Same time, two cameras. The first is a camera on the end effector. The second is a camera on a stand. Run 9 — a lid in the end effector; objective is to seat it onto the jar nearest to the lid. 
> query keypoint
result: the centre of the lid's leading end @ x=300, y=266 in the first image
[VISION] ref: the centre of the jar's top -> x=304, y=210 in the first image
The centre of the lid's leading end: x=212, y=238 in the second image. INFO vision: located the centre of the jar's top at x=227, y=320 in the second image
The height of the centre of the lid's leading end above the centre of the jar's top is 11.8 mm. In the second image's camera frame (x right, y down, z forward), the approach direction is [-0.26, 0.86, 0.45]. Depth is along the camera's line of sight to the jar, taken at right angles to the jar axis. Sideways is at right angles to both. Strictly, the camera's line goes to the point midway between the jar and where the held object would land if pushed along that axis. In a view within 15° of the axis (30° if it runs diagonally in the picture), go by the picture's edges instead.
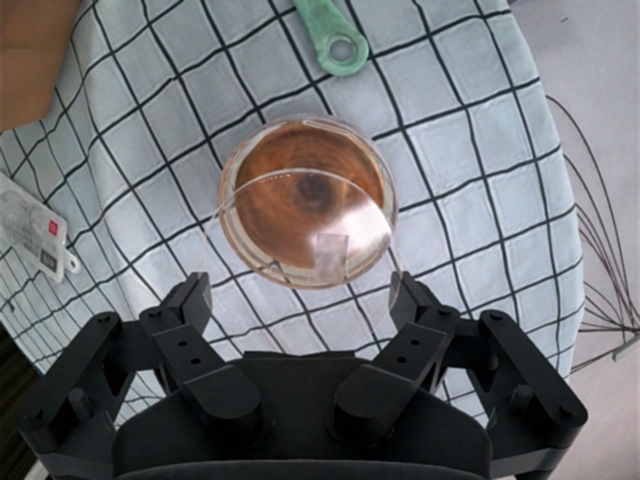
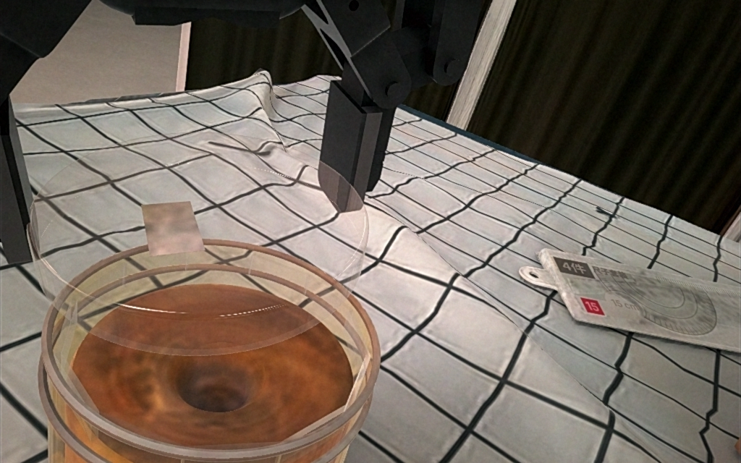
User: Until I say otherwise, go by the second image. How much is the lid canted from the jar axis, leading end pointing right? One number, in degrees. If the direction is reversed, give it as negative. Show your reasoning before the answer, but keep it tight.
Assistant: Leading end at x=212, y=238
10 mm back along its center line: x=212, y=208
If it were straight, that would be at x=217, y=207
The difference has a component of 4.3 px left
At about 3.84 px/mm, that's 4.3 / 3.84 = 1.1 mm
Its tail end leans asin(1.1 / 10) = 6° that way, so its leading end points right
Answer: 6

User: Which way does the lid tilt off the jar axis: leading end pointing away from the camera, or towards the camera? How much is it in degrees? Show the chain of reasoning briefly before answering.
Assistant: If it were straight, the lid would be seen about 59° from end-on
It's seen about 53° from end-on
Its tail end leans 59 - 53 = 6° towards the camera, so its leading end points away from the camera
Answer: 6 degrees away

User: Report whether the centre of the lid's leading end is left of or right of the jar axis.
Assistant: Left

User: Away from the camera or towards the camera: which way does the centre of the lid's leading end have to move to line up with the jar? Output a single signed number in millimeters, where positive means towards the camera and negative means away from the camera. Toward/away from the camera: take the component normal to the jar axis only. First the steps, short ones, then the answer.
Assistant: The second image: leading end at x=212, y=238, jar at x=227, y=320
The first image: leading end at x=300, y=266, jar at x=304, y=210
Let g be the gap along the axis, d the offset away from the second image's camera, and s the offset to the right in the second image
s ≈ -7.4 mm
In the second image it looks 21.9 mm out along the axis: 0.78 g + 0.63 d + 0.02 s = 21.9
In the first image it looks 23.0 mm out along the axis: 0.34 g + 0.94 d + 0.05 s = 23.0
Solving: g = 11.6 mm, d = 20.7 mm
Answer: 20.7
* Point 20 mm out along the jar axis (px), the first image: x=297, y=226
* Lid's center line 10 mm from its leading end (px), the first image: x=299, y=276
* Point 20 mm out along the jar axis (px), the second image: x=239, y=256
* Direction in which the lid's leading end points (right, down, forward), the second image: [-0.17, 0.80, 0.57]
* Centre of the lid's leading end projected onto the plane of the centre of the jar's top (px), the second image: x=207, y=273
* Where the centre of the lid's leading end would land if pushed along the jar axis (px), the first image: x=304, y=255
